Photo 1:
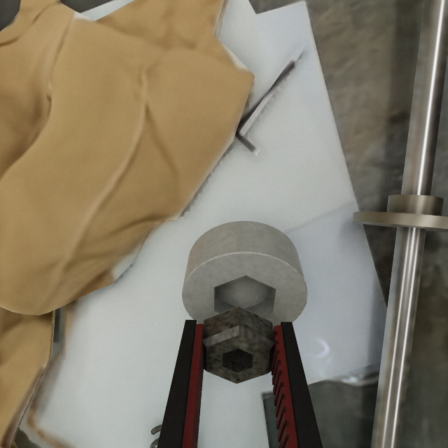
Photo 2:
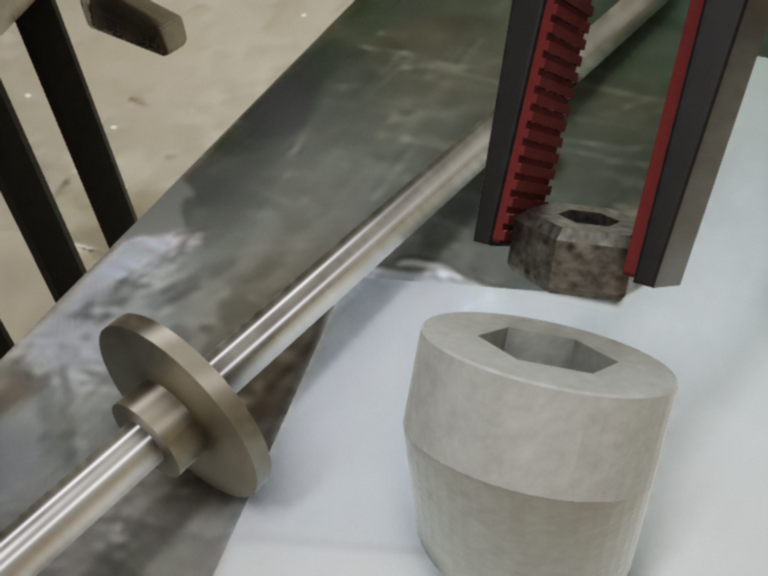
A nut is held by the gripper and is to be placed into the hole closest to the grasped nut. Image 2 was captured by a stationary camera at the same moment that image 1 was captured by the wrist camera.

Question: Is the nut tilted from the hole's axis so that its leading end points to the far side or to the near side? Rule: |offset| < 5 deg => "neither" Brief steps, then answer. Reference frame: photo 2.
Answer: Leading end at (577, 279)
10 mm back along its center line: (584, 239)
If it were straight, that would be at (586, 239)
The difference has a component of 0.6 px to the near side
At about 0.51 px/mm, that's 0.6 / 0.51 = 1.2 mm
Its back end leans asin(1.2 / 10) = 7° that way, so its leading end points to the far side
So: Far side
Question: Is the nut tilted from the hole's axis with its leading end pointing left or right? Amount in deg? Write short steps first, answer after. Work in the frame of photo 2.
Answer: Leading end at (577, 279)
10 mm back along its center line: (584, 239)
If it were straight, that would be at (586, 239)
The difference has a component of 1.7 px left
At about 4.23 px/mm, that's 1.7 / 4.23 = 0.4 mm
Its back end leans asin(0.4 / 10) = 2° that way, so its leading end points right
So: 2 deg right
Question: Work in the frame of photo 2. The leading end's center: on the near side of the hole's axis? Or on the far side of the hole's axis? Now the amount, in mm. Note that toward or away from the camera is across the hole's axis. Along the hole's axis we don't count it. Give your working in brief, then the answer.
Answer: Photo 2: leading end at (577, 279), hole at (547, 348)
Photo 1: leading end at (237, 332), hole at (244, 300)
Let g be the gap along the axis, d the offset away from photo 2's camera, and s the offset to the right in photo 2
s ≈ 3.3 mm
In photo 2 it looks 18.2 mm out along the axis: 0.97 g + 0.24 d = 18.2
In photo 1 it looks 14.2 mm out along the axis: 0.75 g + 0.63 d + 0.19 s = 14.2
Solving: g = 19.0 mm, d = -1.1 mm
So: 1.1 mm to the near side
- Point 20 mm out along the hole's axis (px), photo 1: (245, 334)
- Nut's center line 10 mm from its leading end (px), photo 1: (237, 349)
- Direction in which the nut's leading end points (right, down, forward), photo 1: [0.03, -0.46, 0.89]
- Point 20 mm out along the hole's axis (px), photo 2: (565, 271)
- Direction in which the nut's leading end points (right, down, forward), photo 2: [-0.11, 0.94, 0.32]
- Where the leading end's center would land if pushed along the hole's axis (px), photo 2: (560, 353)
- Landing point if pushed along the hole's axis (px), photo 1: (237, 300)
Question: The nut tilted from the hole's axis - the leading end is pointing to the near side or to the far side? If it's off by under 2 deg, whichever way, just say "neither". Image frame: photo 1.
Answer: Far side
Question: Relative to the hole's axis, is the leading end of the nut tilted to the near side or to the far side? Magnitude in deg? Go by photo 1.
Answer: 7 deg to the far side
